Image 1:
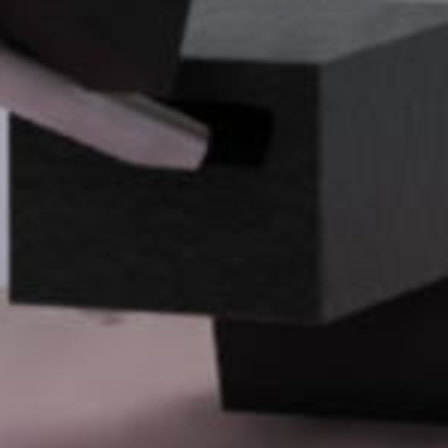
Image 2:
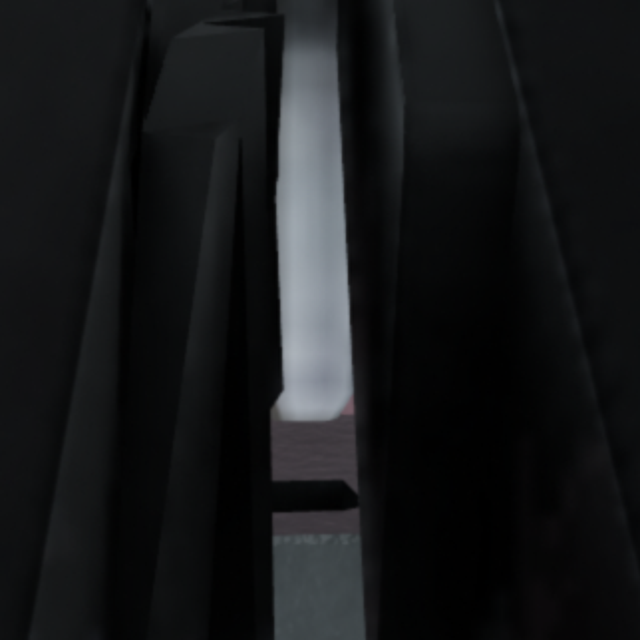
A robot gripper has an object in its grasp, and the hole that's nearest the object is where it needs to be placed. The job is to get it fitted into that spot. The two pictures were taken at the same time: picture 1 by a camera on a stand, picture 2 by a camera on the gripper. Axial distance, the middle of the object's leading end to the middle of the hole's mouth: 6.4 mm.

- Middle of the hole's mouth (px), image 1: (216, 133)
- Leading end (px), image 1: (174, 146)
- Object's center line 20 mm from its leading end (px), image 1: (66, 99)
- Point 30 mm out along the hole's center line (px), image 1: (52, 187)
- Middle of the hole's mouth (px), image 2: (292, 496)
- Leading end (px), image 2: (300, 405)
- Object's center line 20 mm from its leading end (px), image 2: (302, 155)
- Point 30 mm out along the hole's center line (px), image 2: (287, 72)
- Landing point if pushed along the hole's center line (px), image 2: (301, 494)
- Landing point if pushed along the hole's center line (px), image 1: (208, 135)

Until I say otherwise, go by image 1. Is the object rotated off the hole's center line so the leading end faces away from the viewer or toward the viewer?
Away

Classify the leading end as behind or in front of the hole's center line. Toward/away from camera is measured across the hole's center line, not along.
Behind

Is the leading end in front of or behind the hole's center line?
Behind

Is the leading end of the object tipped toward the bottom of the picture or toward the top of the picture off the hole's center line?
Down
